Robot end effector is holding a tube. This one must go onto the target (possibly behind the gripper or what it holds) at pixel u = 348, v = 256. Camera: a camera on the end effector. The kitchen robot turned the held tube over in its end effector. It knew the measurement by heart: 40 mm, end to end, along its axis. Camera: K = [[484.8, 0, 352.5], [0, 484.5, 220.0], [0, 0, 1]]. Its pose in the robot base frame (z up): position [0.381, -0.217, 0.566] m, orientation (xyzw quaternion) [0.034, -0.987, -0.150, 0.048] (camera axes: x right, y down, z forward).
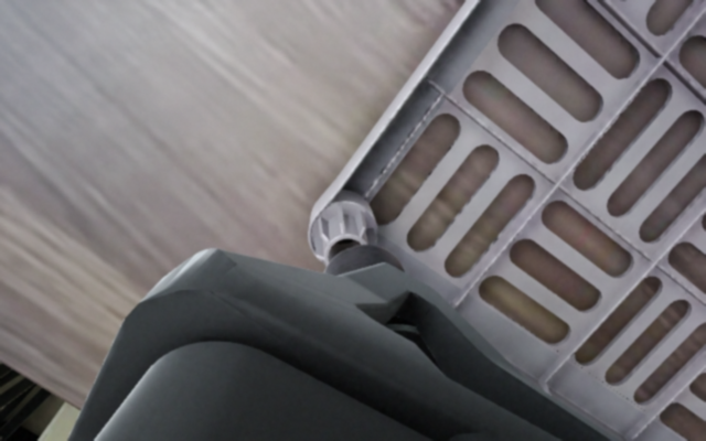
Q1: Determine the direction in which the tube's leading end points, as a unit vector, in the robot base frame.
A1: [0.03, -0.11, -0.99]
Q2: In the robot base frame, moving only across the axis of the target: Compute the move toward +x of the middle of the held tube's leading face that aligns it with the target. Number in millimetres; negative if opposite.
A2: 3
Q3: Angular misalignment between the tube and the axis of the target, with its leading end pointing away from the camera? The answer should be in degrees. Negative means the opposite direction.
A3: -7
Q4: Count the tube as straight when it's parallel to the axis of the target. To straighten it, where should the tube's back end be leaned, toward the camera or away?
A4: It should be leaned toward the camera.
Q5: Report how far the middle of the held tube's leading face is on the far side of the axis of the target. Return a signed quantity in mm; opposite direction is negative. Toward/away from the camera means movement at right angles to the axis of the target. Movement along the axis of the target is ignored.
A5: 1
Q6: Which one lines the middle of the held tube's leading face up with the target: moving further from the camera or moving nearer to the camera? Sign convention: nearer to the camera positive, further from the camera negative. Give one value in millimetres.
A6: 1
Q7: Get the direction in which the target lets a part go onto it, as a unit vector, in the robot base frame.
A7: [0.00, 0.00, -1.00]
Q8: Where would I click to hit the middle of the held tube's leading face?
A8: (362, 278)
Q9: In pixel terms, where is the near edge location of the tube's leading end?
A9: (354, 243)
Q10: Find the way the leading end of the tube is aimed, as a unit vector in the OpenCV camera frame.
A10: [-0.11, -0.41, 0.91]
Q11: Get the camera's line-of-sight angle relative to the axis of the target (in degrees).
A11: 22°
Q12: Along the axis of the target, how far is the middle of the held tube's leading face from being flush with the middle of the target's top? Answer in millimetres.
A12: 15 mm
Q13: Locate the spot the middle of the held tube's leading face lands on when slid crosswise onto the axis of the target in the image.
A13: (352, 276)
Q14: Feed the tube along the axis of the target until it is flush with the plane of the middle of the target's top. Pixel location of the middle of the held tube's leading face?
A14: (357, 258)
